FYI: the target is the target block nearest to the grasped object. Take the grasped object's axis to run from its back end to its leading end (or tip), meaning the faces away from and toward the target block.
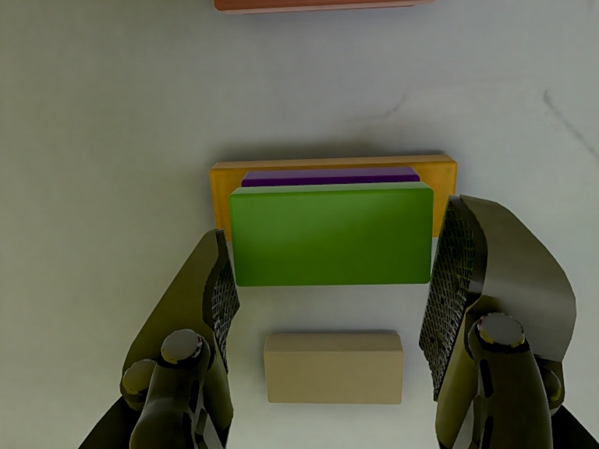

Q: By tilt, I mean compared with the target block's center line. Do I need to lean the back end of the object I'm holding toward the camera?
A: No.
